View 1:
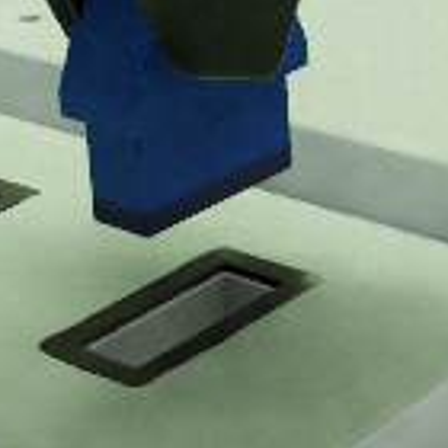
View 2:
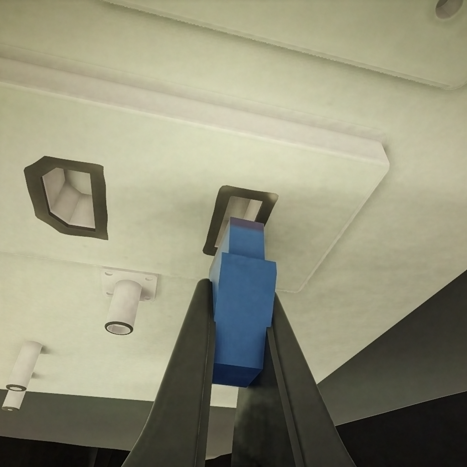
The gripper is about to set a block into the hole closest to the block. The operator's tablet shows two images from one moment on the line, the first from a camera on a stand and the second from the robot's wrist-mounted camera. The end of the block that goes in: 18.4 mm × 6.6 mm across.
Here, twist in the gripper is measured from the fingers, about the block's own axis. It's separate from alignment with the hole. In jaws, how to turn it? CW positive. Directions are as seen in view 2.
-2°

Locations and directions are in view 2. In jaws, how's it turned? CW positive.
+2°

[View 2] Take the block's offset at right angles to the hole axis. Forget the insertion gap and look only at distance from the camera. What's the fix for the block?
Move it away from the camera.

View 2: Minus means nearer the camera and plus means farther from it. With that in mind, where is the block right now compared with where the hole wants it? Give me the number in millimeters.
-4.2 mm

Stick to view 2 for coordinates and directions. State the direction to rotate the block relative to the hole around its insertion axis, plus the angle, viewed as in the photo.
counterclockwise, 2°
